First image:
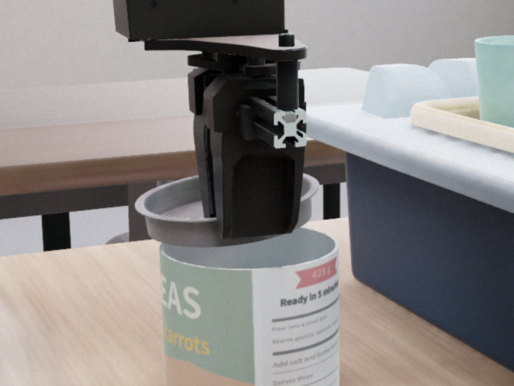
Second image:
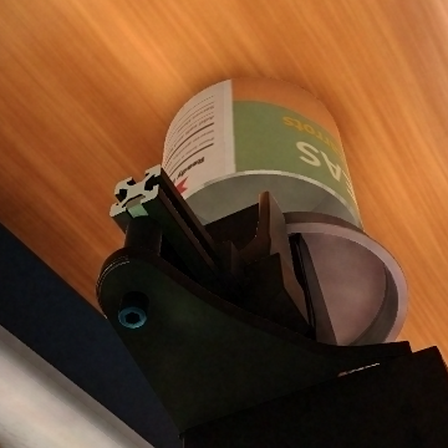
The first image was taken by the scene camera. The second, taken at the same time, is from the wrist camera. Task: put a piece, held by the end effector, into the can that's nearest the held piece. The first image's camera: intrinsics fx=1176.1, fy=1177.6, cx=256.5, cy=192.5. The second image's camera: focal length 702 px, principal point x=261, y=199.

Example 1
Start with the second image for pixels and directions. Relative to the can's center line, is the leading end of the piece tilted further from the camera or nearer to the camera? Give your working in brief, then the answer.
If it were straight, the piece would be seen about 45° from end-on
It's seen about 42° from end-on
Its tail end leans 45 - 42 = 3° nearer to the camera, so its leading end points further from the camera
Answer: Further
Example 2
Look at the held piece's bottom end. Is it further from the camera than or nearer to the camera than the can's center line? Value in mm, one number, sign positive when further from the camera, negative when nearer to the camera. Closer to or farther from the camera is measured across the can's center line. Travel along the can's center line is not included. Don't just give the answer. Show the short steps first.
The second image: leading end at x=289, y=294, can at x=259, y=258
The first image: leading end at x=230, y=221, can at x=249, y=244
Let g be the gap along the axis, d the offset away from the second image's camera, and s the offset to the right in the second image
s ≈ 7.6 mm
In the second image it looks 11.2 mm out along the axis: 0.67 g + 0.75 d - 0.02 s = 11.2
In the first image it looks 8.6 mm out along the axis: 0.97 g + 0.26 d + 0.03 s = 8.6
Solving: g = 6.0 mm, d = 9.8 mm
Answer: 9.8
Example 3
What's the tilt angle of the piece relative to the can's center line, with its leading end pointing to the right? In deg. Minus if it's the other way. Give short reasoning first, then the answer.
Leading end at x=289, y=294
10 mm back along its center line: x=294, y=317
If it were straight, that would be at x=291, y=319
The difference has a component of 2.9 px to the right
At about 3.52 px/mm, that's 2.9 / 3.52 = 0.8 mm
Its tail end leans asin(0.8 / 10) = 5° that way, so its leading end points to the left
Answer: -5
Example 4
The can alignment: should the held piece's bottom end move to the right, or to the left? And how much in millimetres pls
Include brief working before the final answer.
Leading end at x=289, y=294, can at x=259, y=258
Gap along the axis ≈ 6.0 mm
Pushed straight in, it lands at x=287, y=280
Its miss has a component of 25.6 px to the right
Scale that way ≈ 3.35 px/mm
Offset = 25.6 / 3.35 = 7.6 mm
Answer: Left, 7.6 mm
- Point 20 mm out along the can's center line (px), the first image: x=248, y=189
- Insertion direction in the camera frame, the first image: [0.02, 0.98, 0.22]
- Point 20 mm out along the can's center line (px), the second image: x=263, y=307
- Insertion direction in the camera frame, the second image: [-0.05, -0.60, 0.80]
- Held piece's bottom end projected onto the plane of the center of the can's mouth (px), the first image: x=230, y=237
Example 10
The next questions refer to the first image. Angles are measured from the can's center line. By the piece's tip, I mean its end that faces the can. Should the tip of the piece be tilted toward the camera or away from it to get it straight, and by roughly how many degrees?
Toward the camera, 2°
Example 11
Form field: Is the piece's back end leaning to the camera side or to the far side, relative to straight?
The back end leans 2° to the camera side.
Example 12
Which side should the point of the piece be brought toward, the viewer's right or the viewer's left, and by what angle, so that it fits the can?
The viewer's left, 5°
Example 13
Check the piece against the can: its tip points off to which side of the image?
Right
